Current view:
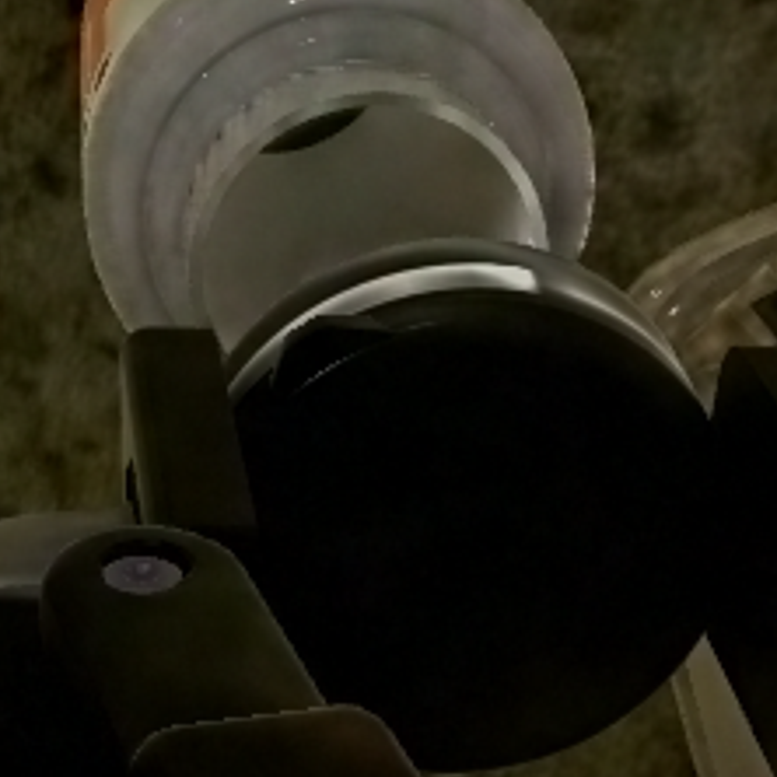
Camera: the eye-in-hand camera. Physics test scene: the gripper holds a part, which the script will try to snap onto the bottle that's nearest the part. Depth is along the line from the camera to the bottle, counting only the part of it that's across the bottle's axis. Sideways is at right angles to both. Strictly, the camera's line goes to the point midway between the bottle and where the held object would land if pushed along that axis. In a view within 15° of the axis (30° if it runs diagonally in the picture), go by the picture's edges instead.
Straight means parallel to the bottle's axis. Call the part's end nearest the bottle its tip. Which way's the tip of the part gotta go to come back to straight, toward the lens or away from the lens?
Away
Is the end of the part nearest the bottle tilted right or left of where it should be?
right
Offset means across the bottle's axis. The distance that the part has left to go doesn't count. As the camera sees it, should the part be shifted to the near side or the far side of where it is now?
the near side
